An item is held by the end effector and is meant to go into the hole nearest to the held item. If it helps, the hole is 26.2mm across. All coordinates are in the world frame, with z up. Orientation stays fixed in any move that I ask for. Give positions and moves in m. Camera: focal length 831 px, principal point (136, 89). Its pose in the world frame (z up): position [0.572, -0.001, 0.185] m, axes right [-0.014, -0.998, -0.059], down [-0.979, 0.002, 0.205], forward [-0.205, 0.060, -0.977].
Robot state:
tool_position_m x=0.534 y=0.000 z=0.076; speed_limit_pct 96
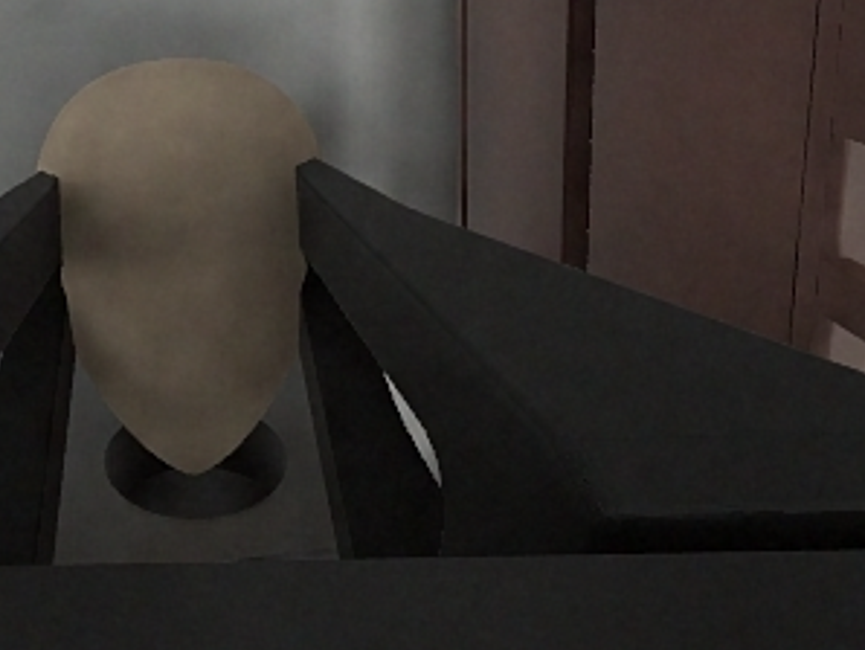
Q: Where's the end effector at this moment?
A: x=0.534 y=0.000 z=0.076
